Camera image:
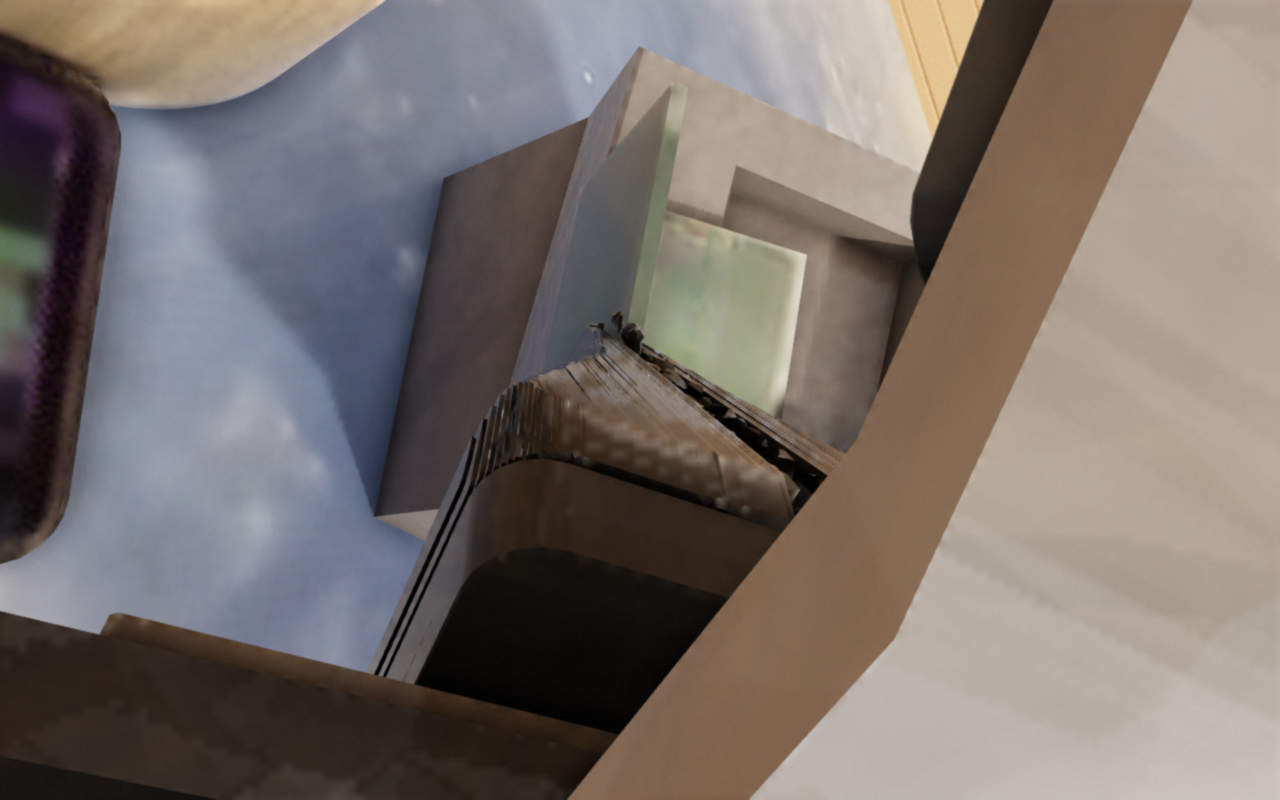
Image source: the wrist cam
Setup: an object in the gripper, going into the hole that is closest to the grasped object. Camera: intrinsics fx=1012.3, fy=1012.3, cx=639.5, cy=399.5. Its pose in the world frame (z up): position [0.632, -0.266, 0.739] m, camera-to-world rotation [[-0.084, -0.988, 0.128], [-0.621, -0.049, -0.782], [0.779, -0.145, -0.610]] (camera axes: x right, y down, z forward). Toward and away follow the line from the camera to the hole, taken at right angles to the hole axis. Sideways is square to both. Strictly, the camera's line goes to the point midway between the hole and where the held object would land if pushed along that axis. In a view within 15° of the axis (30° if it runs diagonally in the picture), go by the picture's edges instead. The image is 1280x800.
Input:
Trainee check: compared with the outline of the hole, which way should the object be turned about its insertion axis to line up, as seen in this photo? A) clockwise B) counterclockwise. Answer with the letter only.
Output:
A

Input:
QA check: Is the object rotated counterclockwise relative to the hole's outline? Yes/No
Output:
Yes

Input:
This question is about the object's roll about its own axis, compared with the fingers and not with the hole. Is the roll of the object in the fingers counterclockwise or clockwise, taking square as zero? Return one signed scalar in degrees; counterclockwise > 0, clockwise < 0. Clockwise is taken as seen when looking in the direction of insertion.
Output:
+5

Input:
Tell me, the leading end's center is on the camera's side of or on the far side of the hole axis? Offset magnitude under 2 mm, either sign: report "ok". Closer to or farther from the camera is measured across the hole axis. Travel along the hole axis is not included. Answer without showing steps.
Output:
camera's side

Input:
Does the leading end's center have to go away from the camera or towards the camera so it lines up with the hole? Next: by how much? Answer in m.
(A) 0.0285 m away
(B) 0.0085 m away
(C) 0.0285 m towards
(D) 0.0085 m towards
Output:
A

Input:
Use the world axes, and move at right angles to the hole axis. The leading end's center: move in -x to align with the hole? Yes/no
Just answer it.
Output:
no

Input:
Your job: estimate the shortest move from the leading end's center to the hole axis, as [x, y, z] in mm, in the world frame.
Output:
[4.7, -24.7, 15.2]

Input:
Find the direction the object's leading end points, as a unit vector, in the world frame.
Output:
[0.02, -0.52, -0.85]
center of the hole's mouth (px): x=813, y=319
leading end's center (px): x=672, y=345
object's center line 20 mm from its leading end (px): x=720, y=322
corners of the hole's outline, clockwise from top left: x=736, y=165, x=934, y=249, x=890, y=473, x=676, y=400
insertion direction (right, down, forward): [-0.34, 0.15, 0.93]
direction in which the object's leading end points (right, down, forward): [-0.34, 0.13, 0.93]
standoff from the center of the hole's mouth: 0.0014 m
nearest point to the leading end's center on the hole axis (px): x=817, y=318
